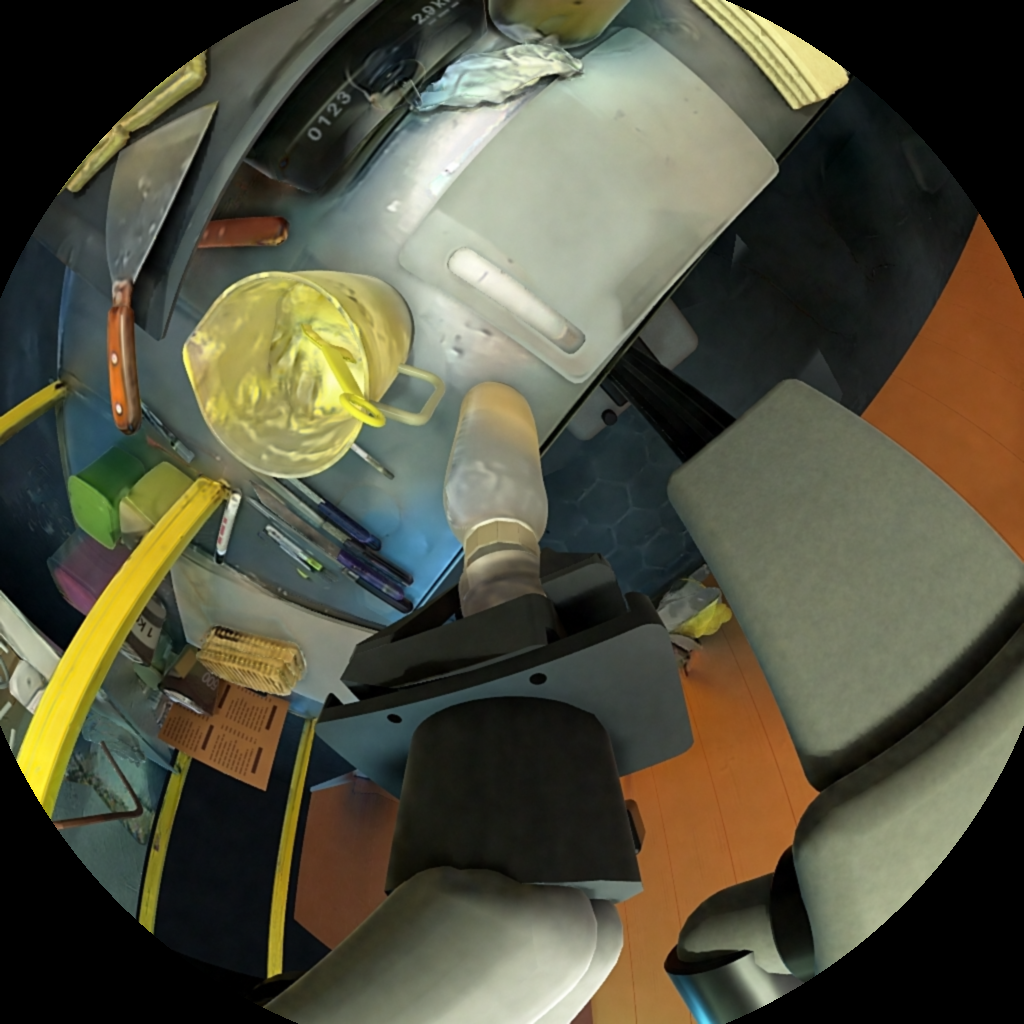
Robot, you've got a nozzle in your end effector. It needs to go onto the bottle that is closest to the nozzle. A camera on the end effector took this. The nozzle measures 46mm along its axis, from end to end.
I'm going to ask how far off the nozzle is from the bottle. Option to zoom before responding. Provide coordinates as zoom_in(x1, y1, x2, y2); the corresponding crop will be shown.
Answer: zoom_in(440, 490, 600, 650)
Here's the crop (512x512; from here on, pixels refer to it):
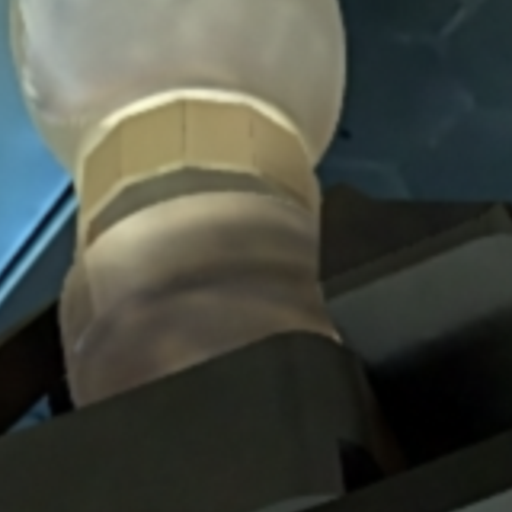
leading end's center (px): [204, 293]
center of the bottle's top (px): [200, 256]
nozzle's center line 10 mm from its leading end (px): [212, 344]
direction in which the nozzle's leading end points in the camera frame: [-0.13, -0.60, 0.79]
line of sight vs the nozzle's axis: 48°
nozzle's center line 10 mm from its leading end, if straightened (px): [205, 344]
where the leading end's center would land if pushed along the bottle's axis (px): [202, 256]
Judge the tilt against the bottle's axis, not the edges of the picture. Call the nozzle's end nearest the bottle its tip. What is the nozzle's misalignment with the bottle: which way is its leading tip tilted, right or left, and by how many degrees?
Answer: Left, 5 degrees
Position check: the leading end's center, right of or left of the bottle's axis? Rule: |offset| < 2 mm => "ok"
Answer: ok
